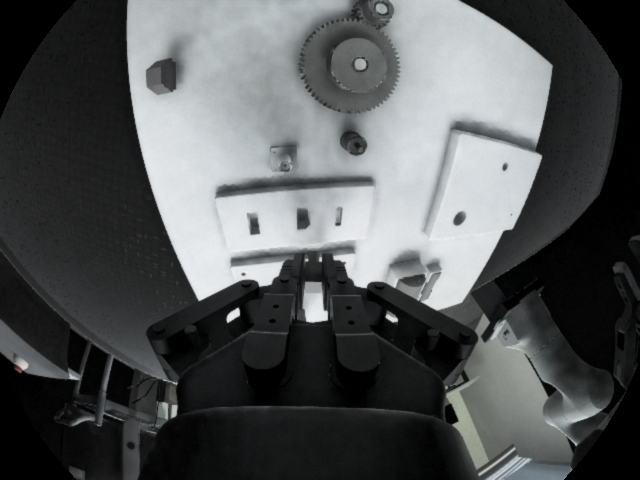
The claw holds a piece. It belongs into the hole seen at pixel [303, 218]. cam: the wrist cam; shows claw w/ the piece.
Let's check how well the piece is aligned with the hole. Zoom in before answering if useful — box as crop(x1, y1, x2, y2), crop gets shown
crop(260, 170, 410, 320)
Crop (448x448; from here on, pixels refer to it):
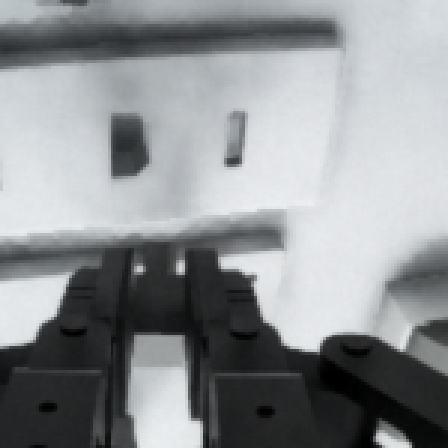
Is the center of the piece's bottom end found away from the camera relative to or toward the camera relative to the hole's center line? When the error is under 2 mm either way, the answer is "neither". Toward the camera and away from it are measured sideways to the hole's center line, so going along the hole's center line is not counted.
away
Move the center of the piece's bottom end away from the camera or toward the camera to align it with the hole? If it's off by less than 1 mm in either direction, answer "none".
toward
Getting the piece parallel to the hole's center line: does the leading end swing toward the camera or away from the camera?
away
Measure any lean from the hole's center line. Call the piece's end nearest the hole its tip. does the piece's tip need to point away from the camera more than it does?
yes
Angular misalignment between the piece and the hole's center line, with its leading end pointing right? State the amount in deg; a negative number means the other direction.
+13.9
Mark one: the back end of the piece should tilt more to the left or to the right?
right
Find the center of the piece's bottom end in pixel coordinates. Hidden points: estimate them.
(161, 258)
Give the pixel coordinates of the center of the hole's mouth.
(130, 146)
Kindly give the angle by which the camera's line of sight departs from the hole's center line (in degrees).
33.7 degrees
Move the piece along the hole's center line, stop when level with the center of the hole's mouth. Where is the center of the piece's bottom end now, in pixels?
(151, 222)
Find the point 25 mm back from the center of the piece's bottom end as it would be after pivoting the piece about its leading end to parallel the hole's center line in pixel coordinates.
(180, 330)
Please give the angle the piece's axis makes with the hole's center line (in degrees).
20.7 degrees
